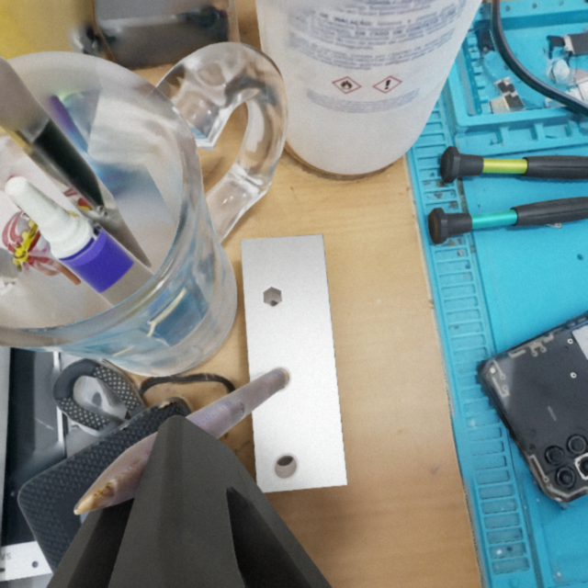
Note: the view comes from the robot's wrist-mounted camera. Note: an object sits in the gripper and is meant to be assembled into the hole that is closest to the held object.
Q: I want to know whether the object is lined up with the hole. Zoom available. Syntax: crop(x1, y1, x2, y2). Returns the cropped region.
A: crop(220, 330, 320, 430)
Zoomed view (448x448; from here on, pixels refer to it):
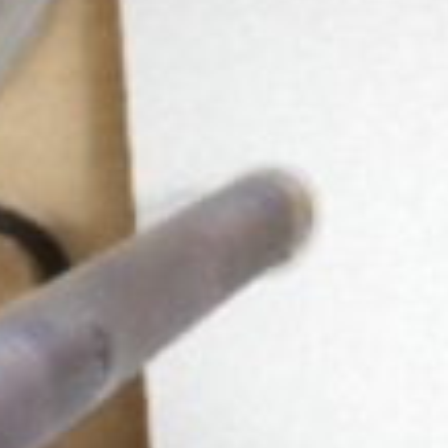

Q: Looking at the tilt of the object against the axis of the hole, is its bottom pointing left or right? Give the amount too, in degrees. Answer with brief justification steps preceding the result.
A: Bottom at (267, 215)
50 mm back along its center line: (109, 320)
If it were straight, that would be at (271, 196)
The difference has a component of 161.4 px left
At about 17.24 px/mm, that's 161.4 / 17.24 = 9.4 mm
Its top leans asin(9.4 / 50) = 11° that way, so its bottom points right
So: right, 11°

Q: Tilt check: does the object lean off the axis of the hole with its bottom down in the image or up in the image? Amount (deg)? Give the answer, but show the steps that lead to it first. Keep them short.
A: Bottom at (267, 215)
50 mm back along its center line: (109, 320)
If it were straight, that would be at (271, 196)
The difference has a component of 124.1 px down in the image
At about 17.51 px/mm, that's 124.1 / 17.51 = 7.1 mm
Its top leans asin(7.1 / 50) = 8° that way, so its bottom points up in the image
So: up, 8°
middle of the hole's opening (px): (265, 221)

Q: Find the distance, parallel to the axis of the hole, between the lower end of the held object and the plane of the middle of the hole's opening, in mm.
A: Hard to tell when looking along the axis: probably 11 to 32 mm. A look from the side would help.
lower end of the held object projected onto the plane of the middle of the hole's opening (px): (267, 219)
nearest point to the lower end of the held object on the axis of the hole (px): (266, 216)
